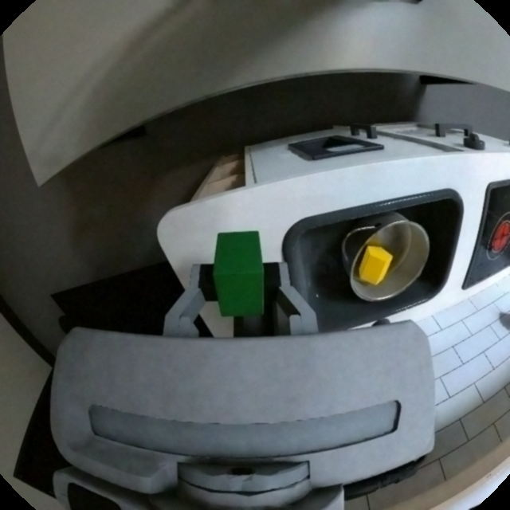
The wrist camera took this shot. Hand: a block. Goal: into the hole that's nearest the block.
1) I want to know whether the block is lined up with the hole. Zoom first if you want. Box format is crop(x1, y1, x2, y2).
crop(180, 210, 340, 370)
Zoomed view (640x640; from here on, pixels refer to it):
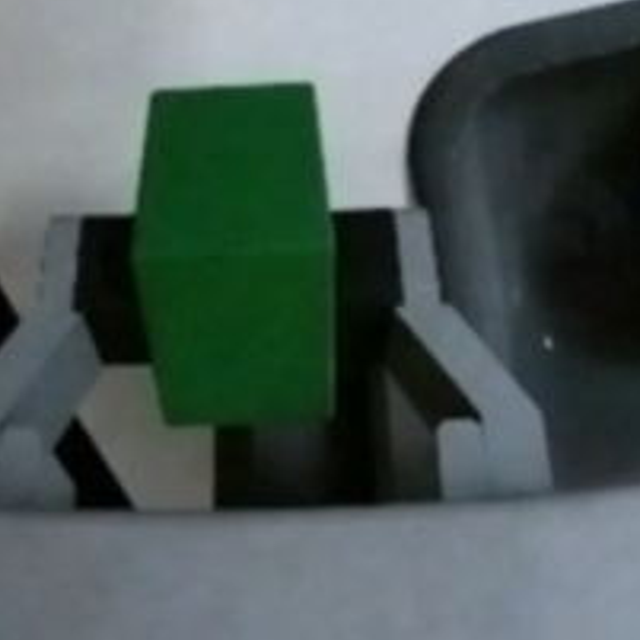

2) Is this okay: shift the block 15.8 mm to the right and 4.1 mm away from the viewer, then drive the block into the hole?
No. Tilt the block's rear end 7° to the right and 13° toward the viewer, pivoting on its leading end. Then make that move, and push it straight in.

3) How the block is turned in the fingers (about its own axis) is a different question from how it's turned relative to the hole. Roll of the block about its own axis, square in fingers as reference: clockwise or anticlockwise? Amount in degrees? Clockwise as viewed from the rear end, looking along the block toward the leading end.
anticlockwise, 1°

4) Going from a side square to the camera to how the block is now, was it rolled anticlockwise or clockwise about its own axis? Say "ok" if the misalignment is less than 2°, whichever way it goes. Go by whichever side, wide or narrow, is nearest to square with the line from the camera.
clockwise

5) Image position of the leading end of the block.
[246, 334]

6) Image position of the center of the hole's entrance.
[322, 416]

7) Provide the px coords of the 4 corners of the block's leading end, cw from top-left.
[174, 260], [317, 252], [334, 422], [164, 430]

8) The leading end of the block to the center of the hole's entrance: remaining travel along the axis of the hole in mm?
38.2 mm

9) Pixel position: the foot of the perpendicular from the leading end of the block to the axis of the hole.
[343, 327]

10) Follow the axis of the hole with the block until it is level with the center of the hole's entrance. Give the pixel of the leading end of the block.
[242, 423]

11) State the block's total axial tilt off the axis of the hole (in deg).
15°
